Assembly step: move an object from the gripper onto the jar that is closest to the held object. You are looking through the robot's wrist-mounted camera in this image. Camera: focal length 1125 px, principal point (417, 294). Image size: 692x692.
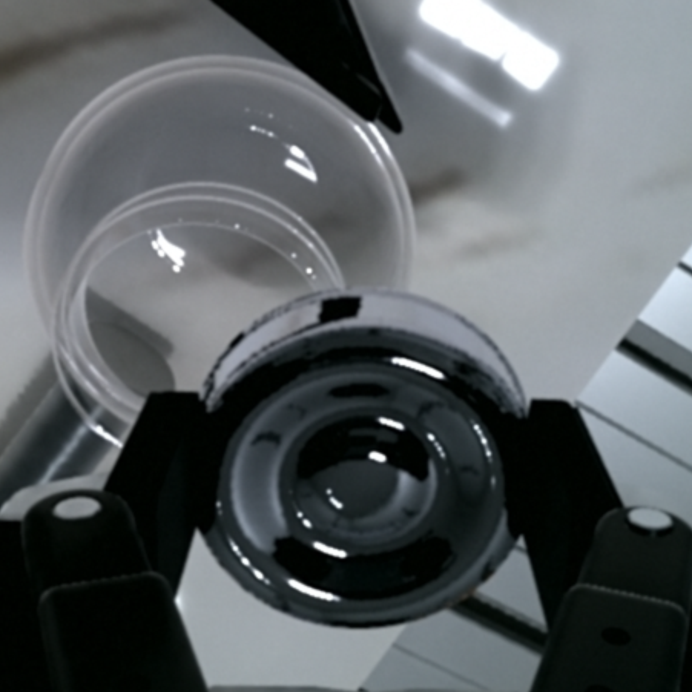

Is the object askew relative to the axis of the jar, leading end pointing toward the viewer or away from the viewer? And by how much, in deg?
1° away

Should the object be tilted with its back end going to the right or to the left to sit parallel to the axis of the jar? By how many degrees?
1° right

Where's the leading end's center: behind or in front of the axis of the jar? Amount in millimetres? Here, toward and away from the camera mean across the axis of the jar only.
6.8 mm behind

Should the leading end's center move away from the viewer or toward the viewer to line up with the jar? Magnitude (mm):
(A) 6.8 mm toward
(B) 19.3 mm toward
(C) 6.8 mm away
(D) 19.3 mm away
A

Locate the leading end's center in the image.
(362, 442)

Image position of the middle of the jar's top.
(199, 350)

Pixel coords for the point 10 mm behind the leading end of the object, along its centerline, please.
(363, 474)

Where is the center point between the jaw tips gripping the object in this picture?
(363, 448)

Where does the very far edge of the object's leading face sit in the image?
(343, 583)

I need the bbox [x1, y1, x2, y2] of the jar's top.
[50, 213, 343, 475]

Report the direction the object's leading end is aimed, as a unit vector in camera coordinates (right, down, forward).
[-0.05, -0.36, 0.93]

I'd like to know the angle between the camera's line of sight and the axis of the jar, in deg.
26

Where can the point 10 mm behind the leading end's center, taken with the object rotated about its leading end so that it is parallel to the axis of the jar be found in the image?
(364, 475)
